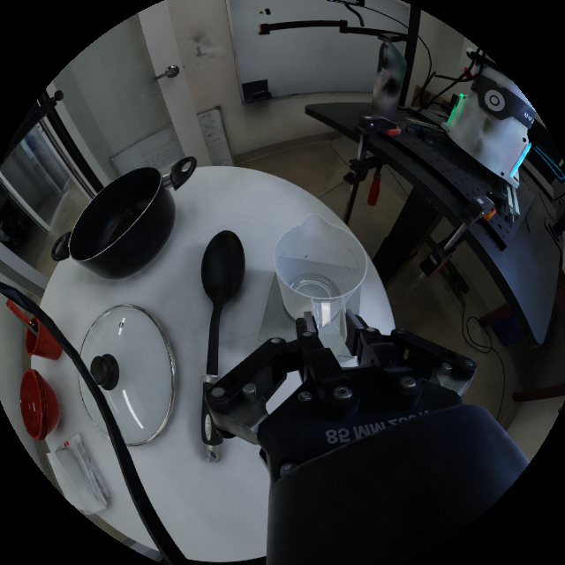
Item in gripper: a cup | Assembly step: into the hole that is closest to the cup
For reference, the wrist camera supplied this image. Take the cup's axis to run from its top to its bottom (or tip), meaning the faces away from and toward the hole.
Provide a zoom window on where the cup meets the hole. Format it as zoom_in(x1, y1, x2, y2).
zoom_in(240, 200, 370, 330)
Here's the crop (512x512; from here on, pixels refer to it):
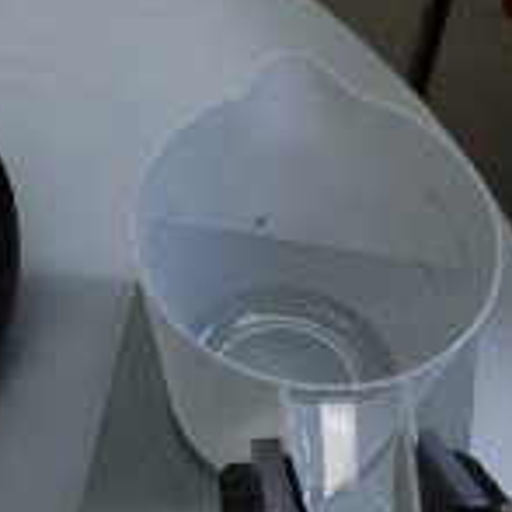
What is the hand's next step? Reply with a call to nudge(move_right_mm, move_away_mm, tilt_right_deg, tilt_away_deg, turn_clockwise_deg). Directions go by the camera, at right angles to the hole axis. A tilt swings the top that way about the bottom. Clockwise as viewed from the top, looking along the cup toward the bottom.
nudge(0.3, 3.7, 0, -5, 0)
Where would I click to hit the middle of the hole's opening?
[284, 390]
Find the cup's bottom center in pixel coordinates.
[283, 391]
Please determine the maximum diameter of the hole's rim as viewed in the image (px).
236 px
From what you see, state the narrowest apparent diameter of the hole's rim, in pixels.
219 px
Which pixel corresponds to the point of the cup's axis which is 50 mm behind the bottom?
[302, 304]
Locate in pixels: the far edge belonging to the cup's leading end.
[301, 306]
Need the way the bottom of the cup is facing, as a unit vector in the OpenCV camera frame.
[0.03, 0.51, 0.86]
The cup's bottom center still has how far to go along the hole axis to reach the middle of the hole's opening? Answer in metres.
Can't tell exactly from this far: probably 0.0000 to 0.0150 m. A closer look would settle it.
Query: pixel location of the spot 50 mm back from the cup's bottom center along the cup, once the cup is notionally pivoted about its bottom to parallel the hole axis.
[299, 318]
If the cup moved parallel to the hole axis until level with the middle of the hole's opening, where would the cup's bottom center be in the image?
[281, 401]
